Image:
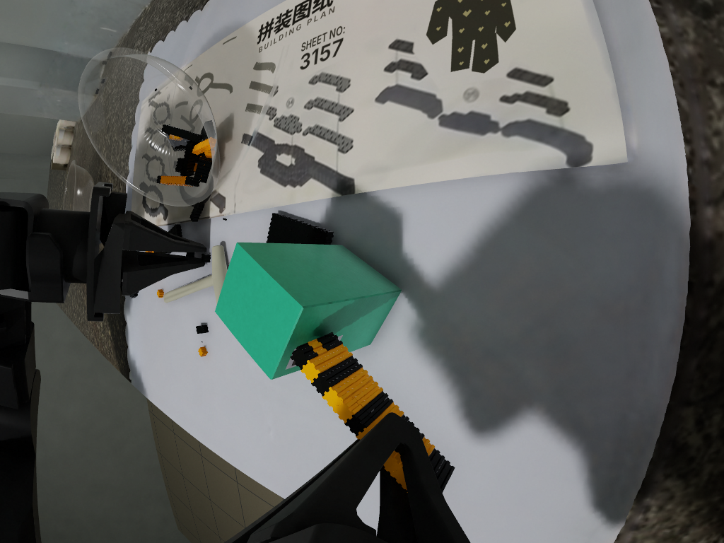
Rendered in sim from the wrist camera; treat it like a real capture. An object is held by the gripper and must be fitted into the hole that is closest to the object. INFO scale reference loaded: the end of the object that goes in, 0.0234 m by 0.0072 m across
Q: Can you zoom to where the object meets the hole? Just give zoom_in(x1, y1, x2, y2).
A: zoom_in(230, 250, 410, 430)
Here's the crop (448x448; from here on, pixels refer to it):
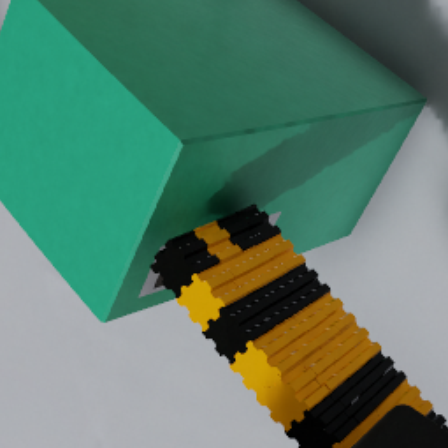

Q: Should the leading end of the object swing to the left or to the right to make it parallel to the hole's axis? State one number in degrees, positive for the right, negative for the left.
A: -6

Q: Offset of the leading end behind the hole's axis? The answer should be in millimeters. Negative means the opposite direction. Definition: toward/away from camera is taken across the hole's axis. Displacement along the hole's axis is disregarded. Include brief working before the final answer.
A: Leading end at [203, 232], hole at [213, 252]
Gap along the axis ≈ 2.3 mm
Pushed straight in, it lands at [194, 222]
Its miss has a component of 34.5 px toward the viewer
Scale that way ≈ 2.57 px/mm
Offset = 34.5 / 2.57 = 13.4 mm
Final answer: -13.4

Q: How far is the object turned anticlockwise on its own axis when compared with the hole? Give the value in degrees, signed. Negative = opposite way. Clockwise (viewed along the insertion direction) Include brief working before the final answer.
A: Across its leading end, its midline runs from [192, 244] to [215, 219]
Matched to the hole, that would run from [193, 244] to [214, 219]
So it's rolled about 1° clockwise
Final answer: -1

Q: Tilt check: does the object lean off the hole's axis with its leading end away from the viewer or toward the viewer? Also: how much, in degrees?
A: toward, 13°

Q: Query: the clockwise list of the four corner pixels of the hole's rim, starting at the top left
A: [171, 247], [269, 218], [249, 256], [151, 289]

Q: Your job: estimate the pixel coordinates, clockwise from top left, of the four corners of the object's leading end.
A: [169, 237], [255, 202], [233, 227], [146, 264]

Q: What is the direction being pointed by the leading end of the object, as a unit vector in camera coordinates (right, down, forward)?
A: [-0.65, -0.71, 0.28]

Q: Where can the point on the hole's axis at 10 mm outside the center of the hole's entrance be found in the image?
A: [252, 290]

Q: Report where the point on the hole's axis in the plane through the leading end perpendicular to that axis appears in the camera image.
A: [222, 261]
